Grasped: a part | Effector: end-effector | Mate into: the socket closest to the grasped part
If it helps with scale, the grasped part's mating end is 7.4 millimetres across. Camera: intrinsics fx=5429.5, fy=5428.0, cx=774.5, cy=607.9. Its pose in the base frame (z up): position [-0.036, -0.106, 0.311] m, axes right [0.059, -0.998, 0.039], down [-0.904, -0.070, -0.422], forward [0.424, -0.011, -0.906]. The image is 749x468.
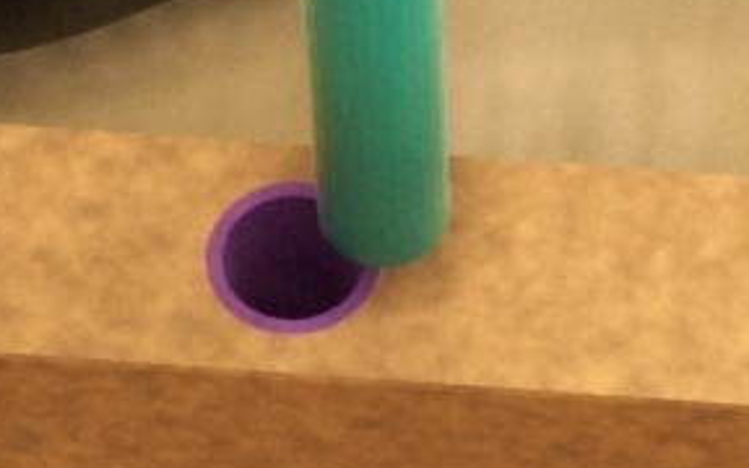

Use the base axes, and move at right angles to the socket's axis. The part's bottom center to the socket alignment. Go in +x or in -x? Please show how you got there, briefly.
Move right ≈ -5.3 mm, along [0.15, -0.99, 0.00]
Move away from the camera ≈ -0.3 mm, along [0.99, 0.15, 0.00]
x: -5.3 × 0.15 + -0.3 × 0.99 = -1.1 mm
Answer: -x
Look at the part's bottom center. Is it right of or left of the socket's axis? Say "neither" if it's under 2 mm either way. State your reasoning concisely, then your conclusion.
Bottom at (384, 223), socket at (293, 257)
Gap along the axis ≈ 2.7 mm
Pushed straight in, it lands at (385, 246)
Its miss has a component of 93.2 px right
Scale that way ≈ 17.64 px/mm
Offset = 93.2 / 17.64 = 5.3 mm
Answer: Right
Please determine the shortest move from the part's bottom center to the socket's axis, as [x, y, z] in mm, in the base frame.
[-1.1, 5.2, 0.0]
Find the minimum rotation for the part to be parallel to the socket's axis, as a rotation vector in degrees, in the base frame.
[0, 0, 0]
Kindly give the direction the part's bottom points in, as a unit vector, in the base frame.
[0.01, 0.00, -1.00]
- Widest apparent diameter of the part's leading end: 128 px
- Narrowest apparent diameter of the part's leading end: 112 px
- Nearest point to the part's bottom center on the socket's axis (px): (291, 234)
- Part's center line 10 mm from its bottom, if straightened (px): (379, 134)
